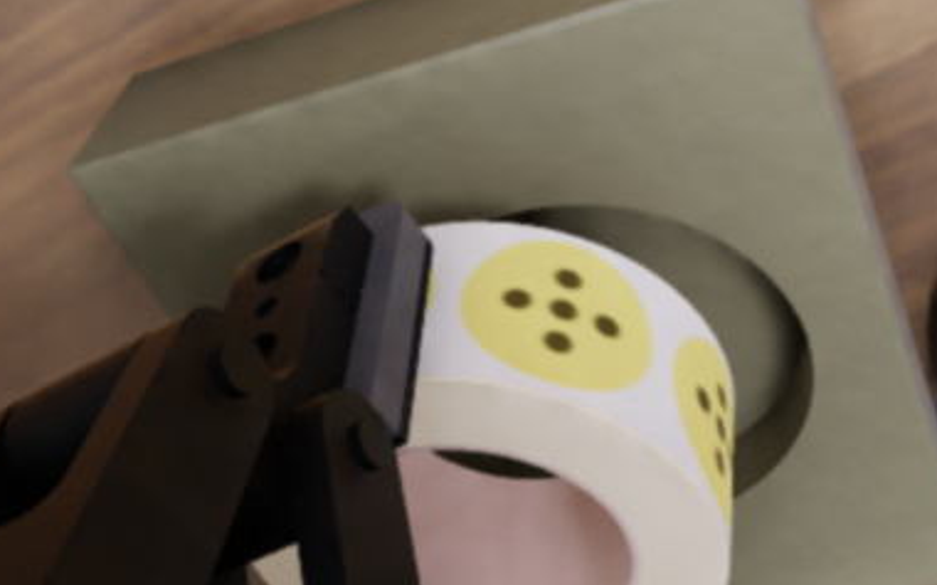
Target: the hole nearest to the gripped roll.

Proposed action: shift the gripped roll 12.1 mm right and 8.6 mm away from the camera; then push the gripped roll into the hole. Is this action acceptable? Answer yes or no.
No. Swing the gripped roll's back end 4 degrees towards the camera, pivoting on its leading end. Then make that move, and push it straight in.
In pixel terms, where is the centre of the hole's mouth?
[593, 382]
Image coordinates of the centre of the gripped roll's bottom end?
[509, 390]
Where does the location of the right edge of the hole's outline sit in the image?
[809, 411]
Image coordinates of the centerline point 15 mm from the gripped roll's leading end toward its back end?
[493, 473]
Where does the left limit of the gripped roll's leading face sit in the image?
[292, 356]
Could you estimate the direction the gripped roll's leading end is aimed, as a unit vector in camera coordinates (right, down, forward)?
[0.12, -0.62, 0.77]
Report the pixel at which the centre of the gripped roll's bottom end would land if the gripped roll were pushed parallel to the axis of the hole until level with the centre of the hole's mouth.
[520, 330]
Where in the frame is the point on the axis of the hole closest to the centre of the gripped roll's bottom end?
[587, 443]
